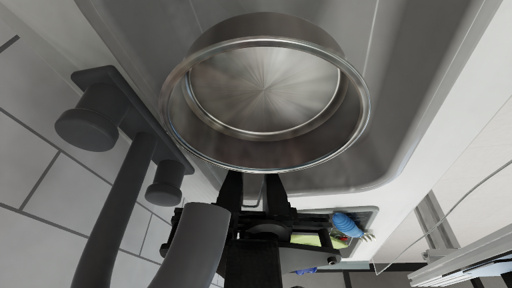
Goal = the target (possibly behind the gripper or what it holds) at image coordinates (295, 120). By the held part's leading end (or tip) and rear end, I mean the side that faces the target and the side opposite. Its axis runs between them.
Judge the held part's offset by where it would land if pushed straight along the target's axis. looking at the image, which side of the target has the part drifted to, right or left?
left
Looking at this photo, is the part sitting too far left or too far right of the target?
It's sitting too far left.
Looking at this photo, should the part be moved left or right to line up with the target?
It should be moved right.
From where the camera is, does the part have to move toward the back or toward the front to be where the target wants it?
back
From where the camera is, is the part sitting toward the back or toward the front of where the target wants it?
front
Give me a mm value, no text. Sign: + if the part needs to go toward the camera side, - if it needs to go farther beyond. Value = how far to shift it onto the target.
-31.2
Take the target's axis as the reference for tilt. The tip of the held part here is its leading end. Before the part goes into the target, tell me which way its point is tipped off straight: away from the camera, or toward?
Toward
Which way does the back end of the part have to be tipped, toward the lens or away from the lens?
Toward the lens
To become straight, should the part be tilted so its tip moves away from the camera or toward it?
It should be tilted so its tip moves away from the camera.
